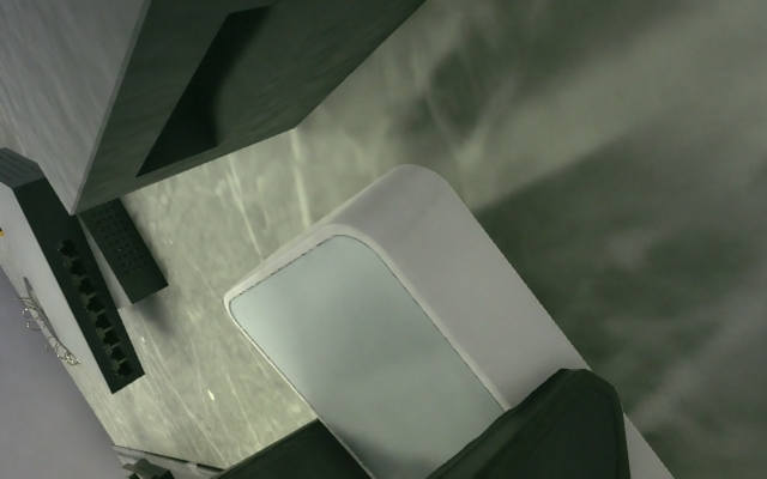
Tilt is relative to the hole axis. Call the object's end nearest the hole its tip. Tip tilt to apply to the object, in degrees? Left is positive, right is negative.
-9°

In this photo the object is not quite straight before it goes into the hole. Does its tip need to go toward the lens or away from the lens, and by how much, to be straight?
Away from the lens, 3°
